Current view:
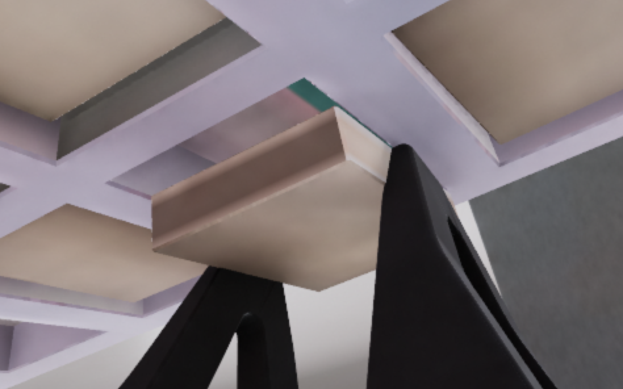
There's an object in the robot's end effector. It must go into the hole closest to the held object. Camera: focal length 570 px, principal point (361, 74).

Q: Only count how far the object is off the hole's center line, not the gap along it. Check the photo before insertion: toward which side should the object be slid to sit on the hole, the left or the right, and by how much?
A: The left, 3.7 mm
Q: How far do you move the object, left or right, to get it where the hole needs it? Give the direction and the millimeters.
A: 3.7 mm left
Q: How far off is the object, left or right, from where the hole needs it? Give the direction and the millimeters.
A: 3.7 mm right
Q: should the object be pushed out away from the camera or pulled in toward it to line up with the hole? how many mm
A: pulled in toward the camera, 2.1 mm
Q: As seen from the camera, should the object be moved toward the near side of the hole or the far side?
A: near
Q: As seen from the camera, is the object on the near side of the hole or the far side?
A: far
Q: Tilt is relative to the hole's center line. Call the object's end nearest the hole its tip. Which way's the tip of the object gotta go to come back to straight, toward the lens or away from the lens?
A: Away
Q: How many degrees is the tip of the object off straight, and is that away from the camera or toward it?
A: 2°, toward the camera
